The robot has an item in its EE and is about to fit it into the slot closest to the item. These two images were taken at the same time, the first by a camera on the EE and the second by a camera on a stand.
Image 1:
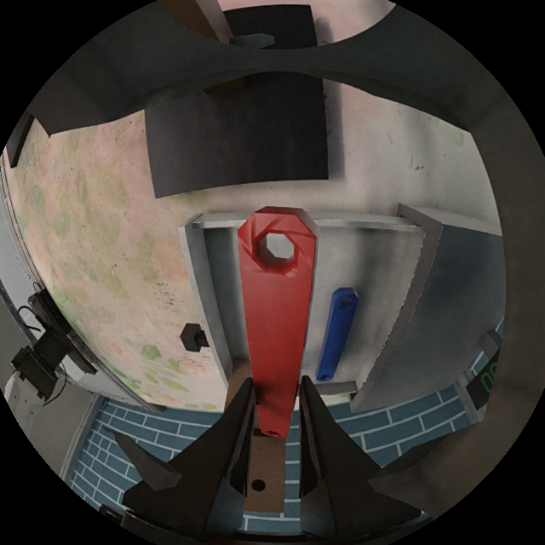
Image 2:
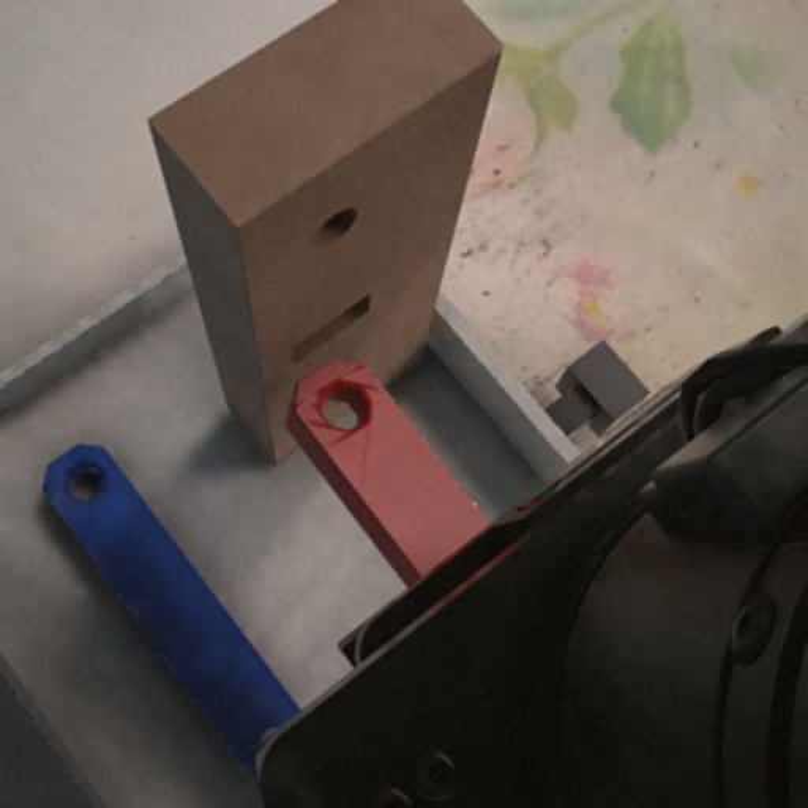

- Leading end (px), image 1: (275, 432)
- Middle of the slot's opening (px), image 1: (262, 430)
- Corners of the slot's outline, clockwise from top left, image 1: (249, 424), (275, 425), (275, 437), (248, 435)
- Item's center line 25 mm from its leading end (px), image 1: (275, 422)
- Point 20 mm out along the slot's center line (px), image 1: (260, 424)
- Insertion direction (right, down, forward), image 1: [0.02, 0.87, 0.50]
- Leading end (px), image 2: (311, 378)
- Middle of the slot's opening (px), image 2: (331, 329)
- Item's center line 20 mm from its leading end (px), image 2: (368, 451)
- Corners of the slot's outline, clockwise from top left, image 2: (291, 349), (371, 292), (368, 311), (292, 365)
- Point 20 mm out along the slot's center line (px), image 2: (388, 398)
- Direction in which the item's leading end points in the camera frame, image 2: [-0.61, -0.78, 0.16]
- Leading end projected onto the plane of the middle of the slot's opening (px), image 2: (291, 353)
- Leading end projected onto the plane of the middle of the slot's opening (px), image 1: (275, 434)
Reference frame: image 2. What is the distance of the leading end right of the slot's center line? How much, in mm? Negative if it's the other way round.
-9.9
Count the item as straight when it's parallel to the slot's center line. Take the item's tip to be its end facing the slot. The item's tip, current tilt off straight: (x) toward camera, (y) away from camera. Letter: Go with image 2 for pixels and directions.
x
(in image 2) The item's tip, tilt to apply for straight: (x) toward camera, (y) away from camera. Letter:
y
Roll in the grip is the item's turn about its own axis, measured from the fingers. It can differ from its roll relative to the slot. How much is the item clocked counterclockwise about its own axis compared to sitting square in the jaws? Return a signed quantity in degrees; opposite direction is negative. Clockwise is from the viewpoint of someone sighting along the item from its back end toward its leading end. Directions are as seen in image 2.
-15
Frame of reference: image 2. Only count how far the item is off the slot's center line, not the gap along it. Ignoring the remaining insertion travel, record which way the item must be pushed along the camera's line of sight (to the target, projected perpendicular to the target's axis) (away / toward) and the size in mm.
Away, 5.0 mm
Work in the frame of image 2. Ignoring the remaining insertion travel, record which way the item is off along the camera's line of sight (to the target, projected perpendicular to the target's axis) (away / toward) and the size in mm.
Toward, 5.0 mm
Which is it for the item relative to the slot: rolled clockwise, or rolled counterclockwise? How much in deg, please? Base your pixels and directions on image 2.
15° clockwise
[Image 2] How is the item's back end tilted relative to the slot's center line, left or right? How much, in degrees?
1° left
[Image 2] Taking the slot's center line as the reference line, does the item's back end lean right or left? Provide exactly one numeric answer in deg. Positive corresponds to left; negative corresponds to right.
1
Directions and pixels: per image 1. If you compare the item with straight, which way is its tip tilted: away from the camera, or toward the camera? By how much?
Toward the camera, 2 degrees
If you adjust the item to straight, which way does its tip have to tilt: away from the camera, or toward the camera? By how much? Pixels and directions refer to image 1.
Away from the camera, 2 degrees
